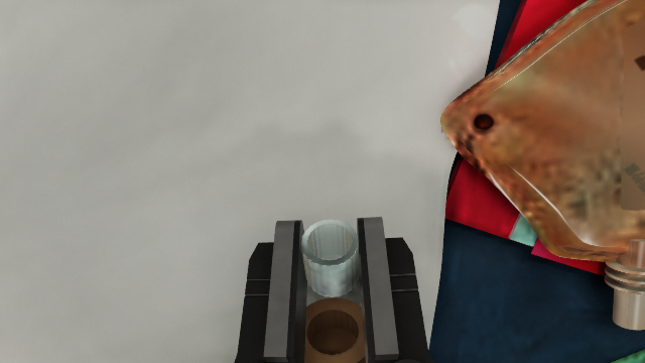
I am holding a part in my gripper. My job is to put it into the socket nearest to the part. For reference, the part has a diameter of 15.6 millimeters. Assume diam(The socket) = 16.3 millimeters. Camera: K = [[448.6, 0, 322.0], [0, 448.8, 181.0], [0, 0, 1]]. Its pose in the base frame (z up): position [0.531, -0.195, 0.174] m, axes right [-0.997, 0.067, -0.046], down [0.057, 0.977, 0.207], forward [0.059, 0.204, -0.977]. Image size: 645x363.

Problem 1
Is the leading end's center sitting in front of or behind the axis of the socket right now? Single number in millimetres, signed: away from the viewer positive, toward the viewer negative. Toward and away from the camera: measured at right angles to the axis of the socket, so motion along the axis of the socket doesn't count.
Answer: 4.3
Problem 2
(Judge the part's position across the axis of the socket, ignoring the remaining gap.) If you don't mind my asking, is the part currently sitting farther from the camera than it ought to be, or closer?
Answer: farther
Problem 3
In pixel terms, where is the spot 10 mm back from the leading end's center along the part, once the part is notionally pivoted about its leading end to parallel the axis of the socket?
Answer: (330, 250)
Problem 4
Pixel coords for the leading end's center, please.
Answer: (332, 274)
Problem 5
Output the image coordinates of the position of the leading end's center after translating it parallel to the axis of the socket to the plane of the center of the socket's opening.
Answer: (337, 319)
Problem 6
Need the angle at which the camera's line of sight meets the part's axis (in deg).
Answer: 32
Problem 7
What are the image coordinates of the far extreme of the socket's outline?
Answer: (330, 309)
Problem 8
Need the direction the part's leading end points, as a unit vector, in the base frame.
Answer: [0.02, 0.83, -0.56]
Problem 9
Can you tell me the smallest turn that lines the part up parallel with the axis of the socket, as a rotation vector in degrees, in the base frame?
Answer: [10, 0, 1]
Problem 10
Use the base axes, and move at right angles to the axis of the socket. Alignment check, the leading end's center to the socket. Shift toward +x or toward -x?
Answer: +x
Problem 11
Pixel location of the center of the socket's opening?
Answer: (332, 331)
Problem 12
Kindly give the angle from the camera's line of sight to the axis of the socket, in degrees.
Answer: 35
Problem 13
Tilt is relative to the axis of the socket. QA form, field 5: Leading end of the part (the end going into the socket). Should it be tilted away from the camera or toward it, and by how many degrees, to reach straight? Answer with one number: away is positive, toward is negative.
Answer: -10°
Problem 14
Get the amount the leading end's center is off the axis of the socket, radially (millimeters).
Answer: 4.7
